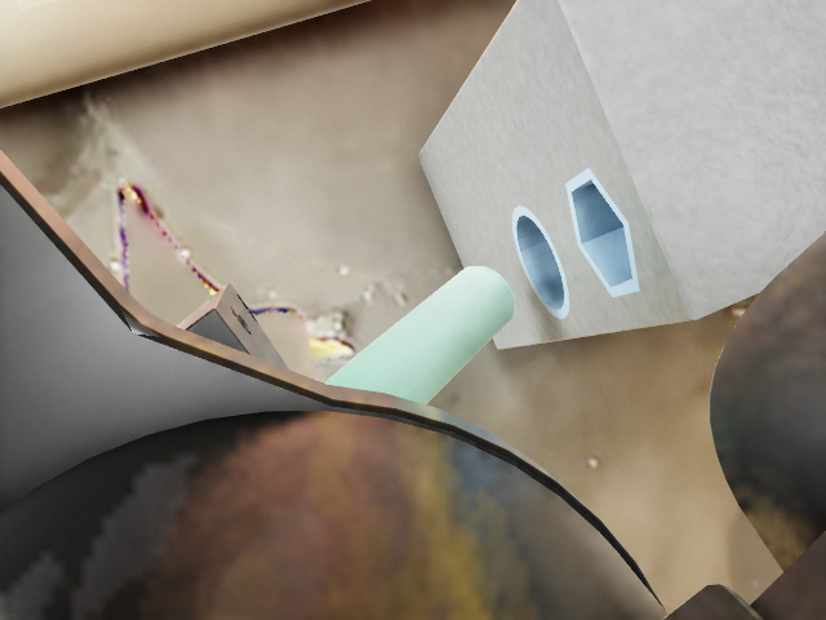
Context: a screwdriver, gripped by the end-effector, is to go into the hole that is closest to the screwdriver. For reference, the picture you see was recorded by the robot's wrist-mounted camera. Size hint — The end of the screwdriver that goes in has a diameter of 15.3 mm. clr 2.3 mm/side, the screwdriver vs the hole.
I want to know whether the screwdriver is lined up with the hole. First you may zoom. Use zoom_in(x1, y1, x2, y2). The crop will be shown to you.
zoom_in(260, 70, 630, 440)
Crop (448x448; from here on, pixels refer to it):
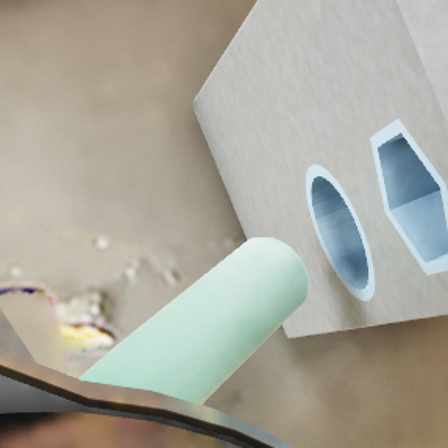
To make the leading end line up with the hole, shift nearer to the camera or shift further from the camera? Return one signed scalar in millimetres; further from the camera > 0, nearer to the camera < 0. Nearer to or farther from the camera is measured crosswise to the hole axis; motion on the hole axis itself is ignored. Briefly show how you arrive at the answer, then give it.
Leading end at (289, 259), hole at (338, 233)
Gap along the axis ≈ 8.0 mm
Pushed straight in, it lands at (331, 242)
Its miss has a component of 10.2 px further from the camera
Scale that way ≈ 1.79 px/mm
Offset = 10.2 / 1.79 = 5.7 mm
So: -5.7
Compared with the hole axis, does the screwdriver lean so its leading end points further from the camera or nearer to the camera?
Further
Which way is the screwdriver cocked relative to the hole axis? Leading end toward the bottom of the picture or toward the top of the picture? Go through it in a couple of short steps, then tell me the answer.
Leading end at (289, 259)
30 mm back along its center line: (163, 370)
If it were straight, that would be at (124, 326)
The difference has a component of 53.8 px toward the bottom of the picture
At about 6.21 px/mm, that's 53.8 / 6.21 = 8.7 mm
Its tail end leans asin(8.7 / 30) = 17° that way, so its leading end points toward the top of the picture
So: Up
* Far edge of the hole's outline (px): (322, 240)
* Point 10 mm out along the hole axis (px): (284, 255)
